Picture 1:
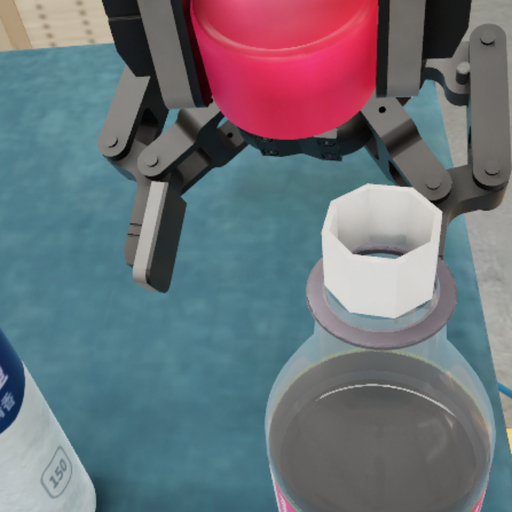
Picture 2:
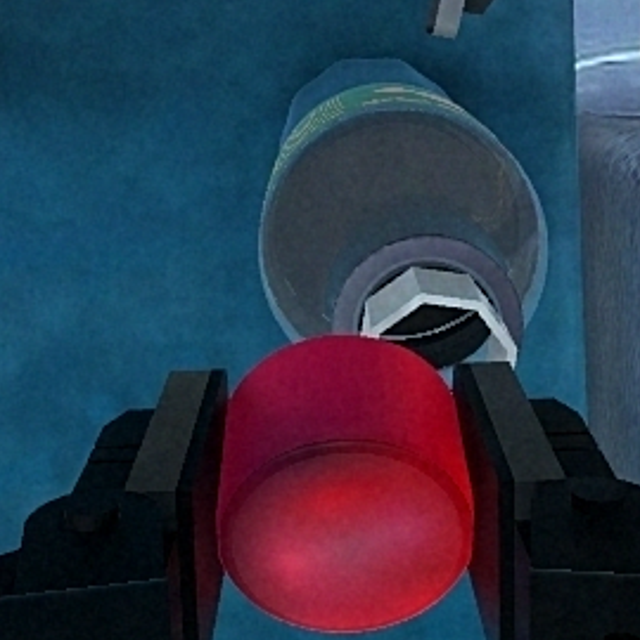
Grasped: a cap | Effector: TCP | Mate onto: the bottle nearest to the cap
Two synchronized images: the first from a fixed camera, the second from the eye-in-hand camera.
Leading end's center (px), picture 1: x=293, y=70
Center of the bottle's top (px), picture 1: x=382, y=221
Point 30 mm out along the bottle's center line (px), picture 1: x=385, y=93
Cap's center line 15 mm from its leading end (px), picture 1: x=285, y=4
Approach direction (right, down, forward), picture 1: [0.12, 0.68, 0.72]
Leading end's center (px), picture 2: x=341, y=432
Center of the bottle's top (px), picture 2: x=439, y=368
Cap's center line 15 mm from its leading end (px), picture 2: x=345, y=517
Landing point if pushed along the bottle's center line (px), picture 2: x=336, y=348
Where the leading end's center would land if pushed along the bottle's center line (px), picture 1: x=304, y=211
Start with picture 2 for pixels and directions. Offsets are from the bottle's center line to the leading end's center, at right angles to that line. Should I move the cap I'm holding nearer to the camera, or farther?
I should move it farther.
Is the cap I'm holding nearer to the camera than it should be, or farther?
It's nearer than it should be.
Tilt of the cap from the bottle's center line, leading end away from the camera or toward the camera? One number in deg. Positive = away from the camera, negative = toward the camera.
-17
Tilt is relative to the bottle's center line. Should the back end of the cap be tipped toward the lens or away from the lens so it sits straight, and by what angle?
Toward the lens, 17°
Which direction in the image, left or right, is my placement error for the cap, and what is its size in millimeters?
Left, 15 mm
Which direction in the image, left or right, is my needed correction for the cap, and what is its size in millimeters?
Right, 15 mm
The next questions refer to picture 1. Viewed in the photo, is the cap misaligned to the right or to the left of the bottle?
Left
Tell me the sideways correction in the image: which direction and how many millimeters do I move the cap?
Right, 16 mm
